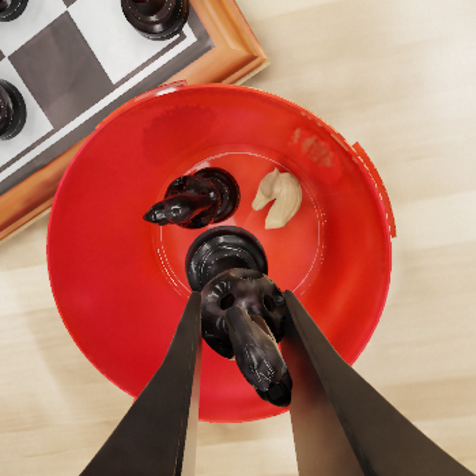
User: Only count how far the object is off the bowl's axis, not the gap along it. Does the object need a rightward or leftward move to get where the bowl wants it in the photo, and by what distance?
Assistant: Leftward, 6 mm
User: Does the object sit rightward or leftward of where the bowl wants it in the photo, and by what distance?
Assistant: Rightward, 6 mm
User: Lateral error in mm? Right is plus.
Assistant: 6 mm
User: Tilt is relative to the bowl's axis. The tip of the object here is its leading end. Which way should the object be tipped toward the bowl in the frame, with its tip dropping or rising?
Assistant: dropping
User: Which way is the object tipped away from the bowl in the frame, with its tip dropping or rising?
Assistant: rising
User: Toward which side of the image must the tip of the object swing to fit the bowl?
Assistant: Right
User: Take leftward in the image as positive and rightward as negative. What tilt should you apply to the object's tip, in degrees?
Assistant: -14°
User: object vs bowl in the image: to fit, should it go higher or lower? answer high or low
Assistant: low
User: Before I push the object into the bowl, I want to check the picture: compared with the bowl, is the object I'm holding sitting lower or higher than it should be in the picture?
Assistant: higher
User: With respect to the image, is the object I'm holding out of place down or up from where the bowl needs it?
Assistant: up
